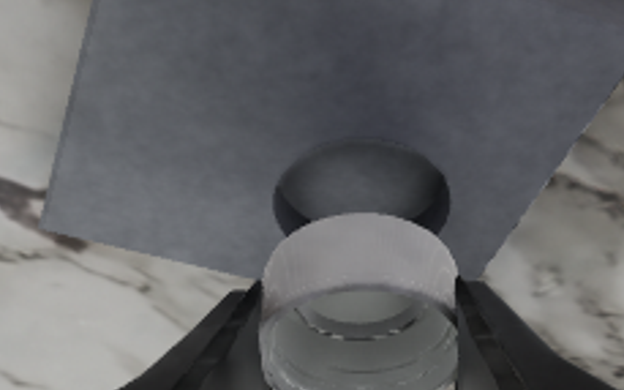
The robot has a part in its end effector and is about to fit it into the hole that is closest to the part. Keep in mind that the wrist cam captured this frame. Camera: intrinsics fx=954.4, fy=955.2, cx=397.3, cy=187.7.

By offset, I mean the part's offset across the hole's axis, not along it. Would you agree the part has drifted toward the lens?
Yes
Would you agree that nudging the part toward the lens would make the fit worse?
Yes
